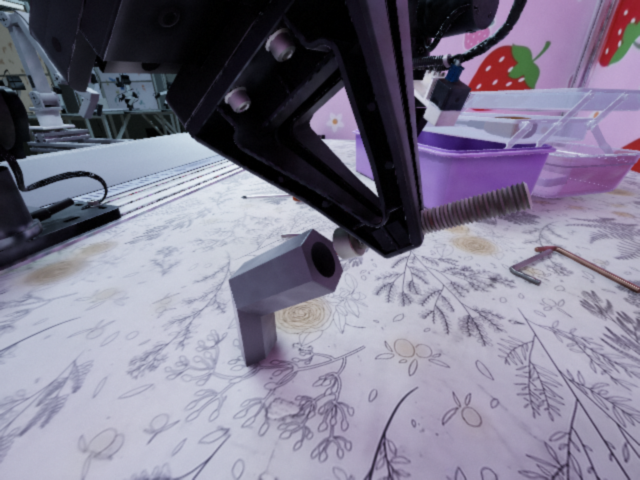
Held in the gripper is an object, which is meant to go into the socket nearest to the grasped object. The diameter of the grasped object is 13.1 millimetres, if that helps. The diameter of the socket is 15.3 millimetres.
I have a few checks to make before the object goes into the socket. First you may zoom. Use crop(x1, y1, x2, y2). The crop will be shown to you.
crop(250, 150, 440, 340)
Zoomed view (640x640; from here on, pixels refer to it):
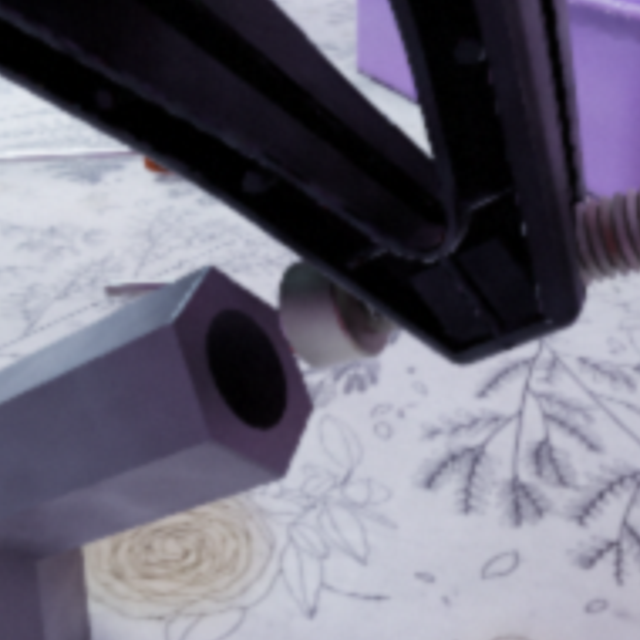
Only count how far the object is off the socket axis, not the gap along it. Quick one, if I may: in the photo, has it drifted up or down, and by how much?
Up, 3.0 mm
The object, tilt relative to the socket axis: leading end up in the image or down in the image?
up
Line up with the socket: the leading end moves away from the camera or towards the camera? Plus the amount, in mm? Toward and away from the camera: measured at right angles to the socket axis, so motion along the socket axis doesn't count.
3.6 mm towards
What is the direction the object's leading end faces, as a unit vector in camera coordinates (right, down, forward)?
[-0.79, 0.22, 0.58]
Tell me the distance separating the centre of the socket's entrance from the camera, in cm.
11.6 cm
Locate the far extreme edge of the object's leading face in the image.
[331, 306]
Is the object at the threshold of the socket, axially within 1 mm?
no
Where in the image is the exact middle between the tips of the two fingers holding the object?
[523, 312]
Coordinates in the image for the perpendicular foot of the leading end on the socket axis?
[302, 345]
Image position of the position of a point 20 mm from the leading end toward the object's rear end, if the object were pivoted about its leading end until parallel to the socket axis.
[455, 251]
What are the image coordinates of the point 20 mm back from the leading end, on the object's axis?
[460, 276]
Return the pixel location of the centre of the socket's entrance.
[248, 368]
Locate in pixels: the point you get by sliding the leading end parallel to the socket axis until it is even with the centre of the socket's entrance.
[253, 339]
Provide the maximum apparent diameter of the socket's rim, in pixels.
128
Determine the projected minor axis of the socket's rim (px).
70
